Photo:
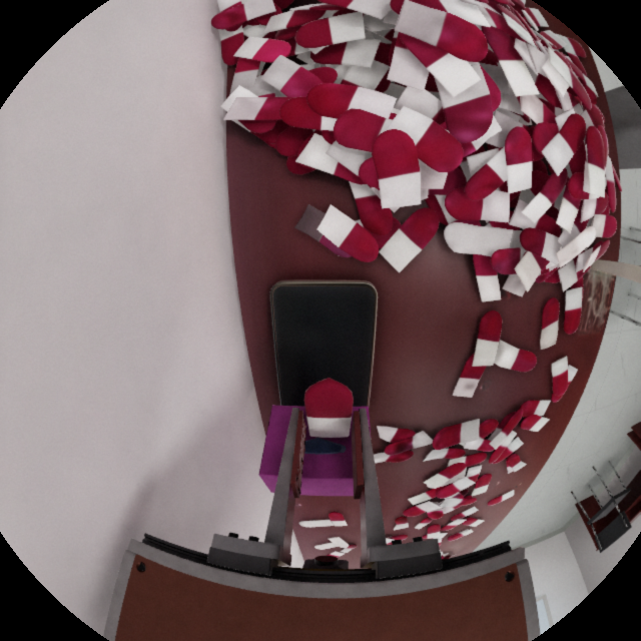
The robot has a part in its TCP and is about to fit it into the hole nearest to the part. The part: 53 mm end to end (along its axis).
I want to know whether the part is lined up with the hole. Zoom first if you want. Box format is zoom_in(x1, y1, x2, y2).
zoom_in(290, 360, 400, 470)
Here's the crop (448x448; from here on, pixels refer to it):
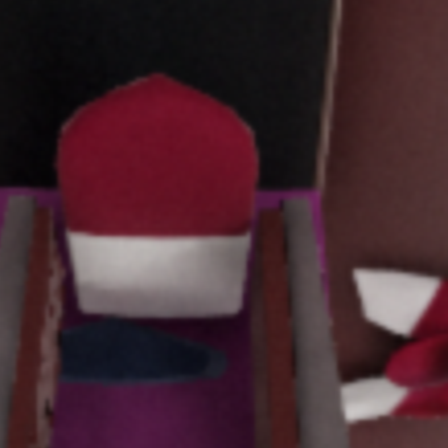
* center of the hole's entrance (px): (112, 350)
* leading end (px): (160, 304)
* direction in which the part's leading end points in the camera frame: [0.04, 0.79, 0.61]
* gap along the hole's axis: 3.0 mm
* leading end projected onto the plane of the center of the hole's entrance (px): (160, 313)
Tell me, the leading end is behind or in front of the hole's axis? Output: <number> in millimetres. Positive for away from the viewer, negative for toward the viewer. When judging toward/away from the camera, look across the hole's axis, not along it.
5.8
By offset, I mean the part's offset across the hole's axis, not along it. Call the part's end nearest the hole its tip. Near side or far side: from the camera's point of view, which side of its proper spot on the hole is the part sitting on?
Far side
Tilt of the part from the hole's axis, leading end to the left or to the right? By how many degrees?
left, 1 degree
